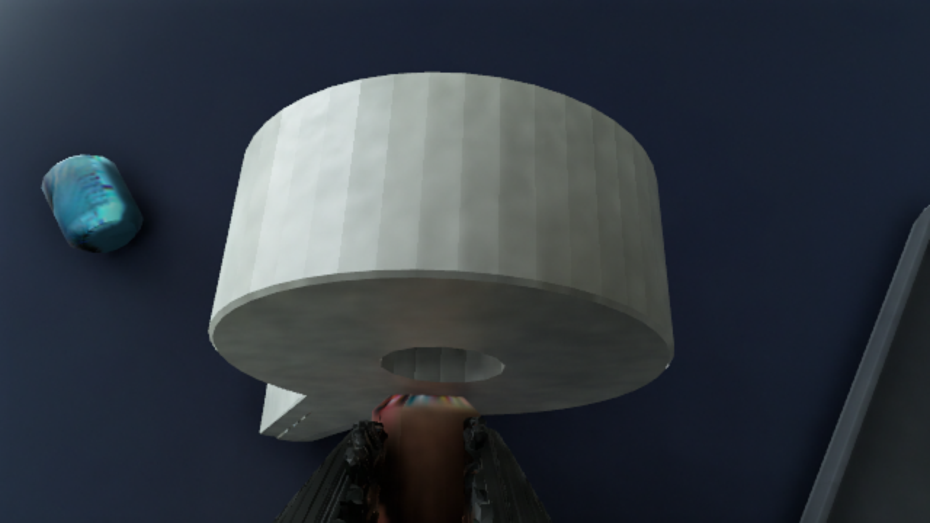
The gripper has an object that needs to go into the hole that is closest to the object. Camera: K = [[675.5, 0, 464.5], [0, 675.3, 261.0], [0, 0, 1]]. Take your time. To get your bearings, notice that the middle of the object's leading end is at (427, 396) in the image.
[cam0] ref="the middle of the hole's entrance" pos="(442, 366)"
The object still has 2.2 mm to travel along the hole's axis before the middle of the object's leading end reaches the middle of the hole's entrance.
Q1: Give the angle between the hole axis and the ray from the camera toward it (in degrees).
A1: 74°

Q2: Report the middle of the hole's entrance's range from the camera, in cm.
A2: 9.6 cm

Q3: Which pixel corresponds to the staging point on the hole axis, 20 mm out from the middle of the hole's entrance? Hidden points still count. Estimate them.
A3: (434, 518)

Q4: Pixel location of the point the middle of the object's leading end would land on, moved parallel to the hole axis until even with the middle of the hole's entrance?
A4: (428, 382)

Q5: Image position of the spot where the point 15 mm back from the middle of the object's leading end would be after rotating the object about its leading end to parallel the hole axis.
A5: (421, 502)

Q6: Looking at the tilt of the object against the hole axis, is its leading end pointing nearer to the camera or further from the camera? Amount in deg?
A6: nearer, 11°

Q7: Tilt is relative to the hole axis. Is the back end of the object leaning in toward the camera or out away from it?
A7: away

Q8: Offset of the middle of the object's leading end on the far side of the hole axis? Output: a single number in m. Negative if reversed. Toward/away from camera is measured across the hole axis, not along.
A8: 0.0090

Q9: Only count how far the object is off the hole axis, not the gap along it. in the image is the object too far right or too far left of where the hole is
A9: too far left

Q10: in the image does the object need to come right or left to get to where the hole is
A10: right
